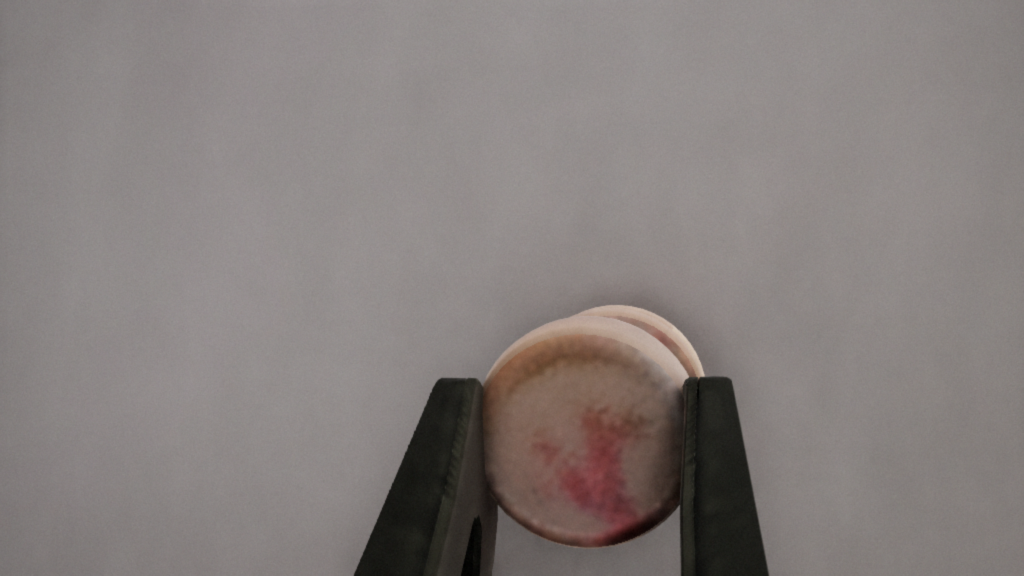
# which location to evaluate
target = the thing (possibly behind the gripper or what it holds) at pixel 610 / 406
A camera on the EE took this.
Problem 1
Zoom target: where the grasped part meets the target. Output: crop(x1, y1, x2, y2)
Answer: crop(430, 226, 780, 576)
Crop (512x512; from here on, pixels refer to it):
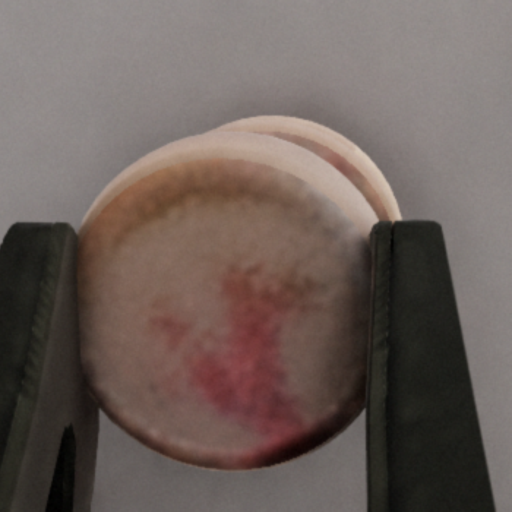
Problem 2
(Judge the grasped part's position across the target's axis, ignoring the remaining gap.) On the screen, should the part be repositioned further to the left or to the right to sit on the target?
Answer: It should be repositioned further to the right.
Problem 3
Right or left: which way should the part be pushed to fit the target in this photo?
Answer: It should be pushed to the right.
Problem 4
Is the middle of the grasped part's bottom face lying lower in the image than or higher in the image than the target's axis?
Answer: Higher
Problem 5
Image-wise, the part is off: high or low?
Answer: High
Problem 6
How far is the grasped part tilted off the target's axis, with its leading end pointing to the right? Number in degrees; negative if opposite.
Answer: 4.0
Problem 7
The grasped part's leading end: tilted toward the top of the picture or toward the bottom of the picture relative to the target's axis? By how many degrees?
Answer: 8.6 degrees up
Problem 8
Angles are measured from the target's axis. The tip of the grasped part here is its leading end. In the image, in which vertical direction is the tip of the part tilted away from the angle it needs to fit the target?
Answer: Up
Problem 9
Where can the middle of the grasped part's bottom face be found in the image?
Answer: [236, 282]
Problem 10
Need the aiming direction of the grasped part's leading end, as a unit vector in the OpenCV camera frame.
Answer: [0.17, -0.17, 0.97]
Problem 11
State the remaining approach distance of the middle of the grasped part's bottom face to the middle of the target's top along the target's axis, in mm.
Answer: Unclear from nearly end-on: probably 13 to 30 mm. A side view would help.
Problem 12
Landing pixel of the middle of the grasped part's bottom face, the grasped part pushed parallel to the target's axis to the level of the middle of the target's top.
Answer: [243, 253]
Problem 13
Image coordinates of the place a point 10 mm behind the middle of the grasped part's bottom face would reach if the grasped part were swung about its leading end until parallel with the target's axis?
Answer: [232, 299]
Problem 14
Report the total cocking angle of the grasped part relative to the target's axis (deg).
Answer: 9.5
